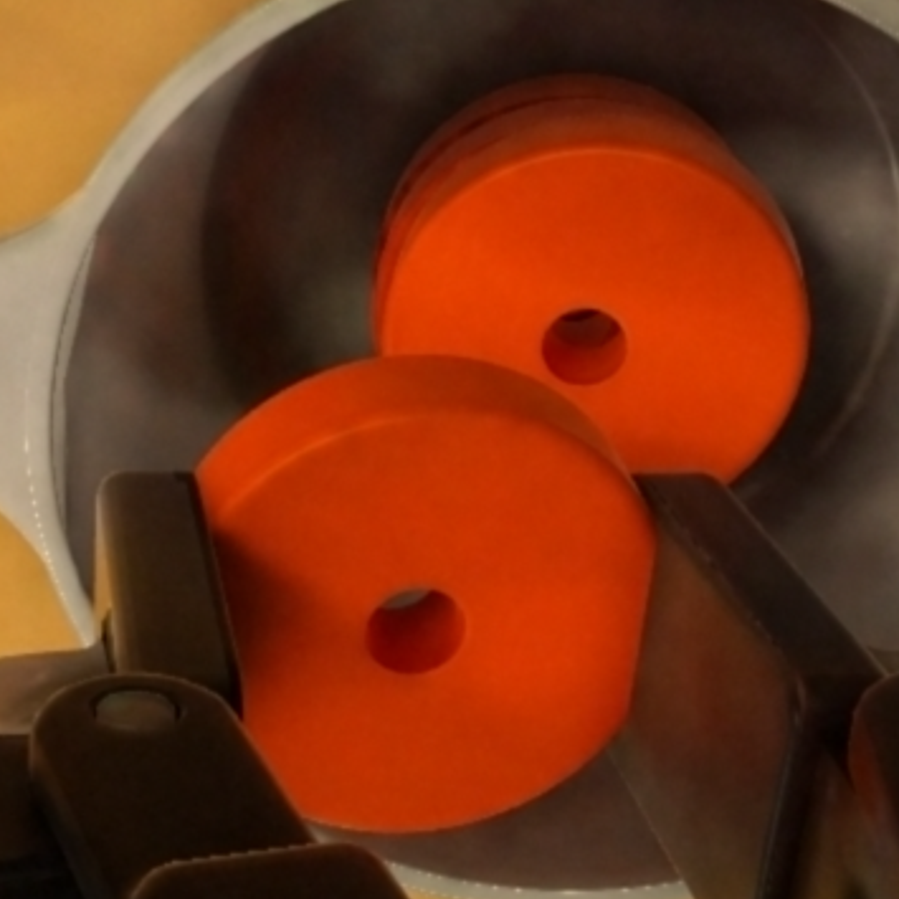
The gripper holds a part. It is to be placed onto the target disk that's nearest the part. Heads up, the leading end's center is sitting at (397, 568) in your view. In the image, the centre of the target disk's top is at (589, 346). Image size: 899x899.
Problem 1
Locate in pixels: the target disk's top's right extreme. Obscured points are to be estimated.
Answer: (807, 369)
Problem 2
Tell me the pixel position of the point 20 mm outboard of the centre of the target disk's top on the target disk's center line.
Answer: (584, 433)
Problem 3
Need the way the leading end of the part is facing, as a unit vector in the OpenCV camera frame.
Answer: [0.00, -0.52, 0.85]
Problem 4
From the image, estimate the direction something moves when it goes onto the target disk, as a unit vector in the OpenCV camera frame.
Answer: [0.26, -0.46, 0.85]
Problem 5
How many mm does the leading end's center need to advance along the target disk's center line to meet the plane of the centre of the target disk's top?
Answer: 38 mm
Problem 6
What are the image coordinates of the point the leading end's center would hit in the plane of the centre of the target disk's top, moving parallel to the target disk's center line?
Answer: (436, 386)
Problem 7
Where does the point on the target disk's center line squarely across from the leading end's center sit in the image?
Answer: (578, 526)
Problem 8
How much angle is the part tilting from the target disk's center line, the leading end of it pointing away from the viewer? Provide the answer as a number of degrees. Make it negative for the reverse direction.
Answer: -2
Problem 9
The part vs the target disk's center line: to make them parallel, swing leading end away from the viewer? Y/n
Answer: yes
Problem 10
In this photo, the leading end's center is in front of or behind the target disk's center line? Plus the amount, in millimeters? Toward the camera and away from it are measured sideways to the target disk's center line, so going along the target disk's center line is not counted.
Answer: 5 mm behind
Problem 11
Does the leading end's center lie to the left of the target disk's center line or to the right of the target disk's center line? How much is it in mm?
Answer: 13 mm left
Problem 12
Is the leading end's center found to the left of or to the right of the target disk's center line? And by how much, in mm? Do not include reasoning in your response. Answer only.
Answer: 13 mm left
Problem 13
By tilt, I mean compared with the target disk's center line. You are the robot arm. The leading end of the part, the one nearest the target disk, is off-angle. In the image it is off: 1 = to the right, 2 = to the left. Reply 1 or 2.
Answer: 2
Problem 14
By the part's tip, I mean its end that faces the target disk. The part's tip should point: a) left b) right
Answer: b
